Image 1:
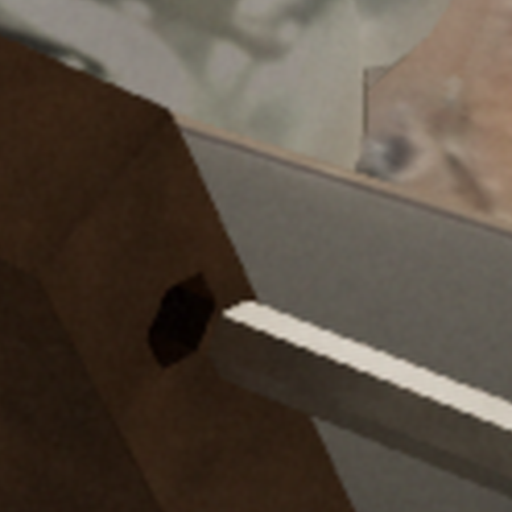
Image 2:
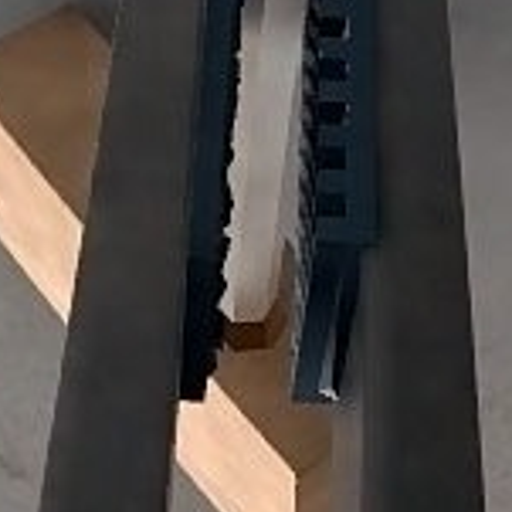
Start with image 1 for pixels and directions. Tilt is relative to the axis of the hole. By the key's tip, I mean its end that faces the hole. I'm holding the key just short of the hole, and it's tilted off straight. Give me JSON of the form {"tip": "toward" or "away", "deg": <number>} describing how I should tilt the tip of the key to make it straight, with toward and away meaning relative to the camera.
{"tip": "toward", "deg": 5}
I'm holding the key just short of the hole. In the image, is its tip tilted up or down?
Down
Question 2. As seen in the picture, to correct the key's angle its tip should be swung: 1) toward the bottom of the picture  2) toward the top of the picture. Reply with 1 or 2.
2
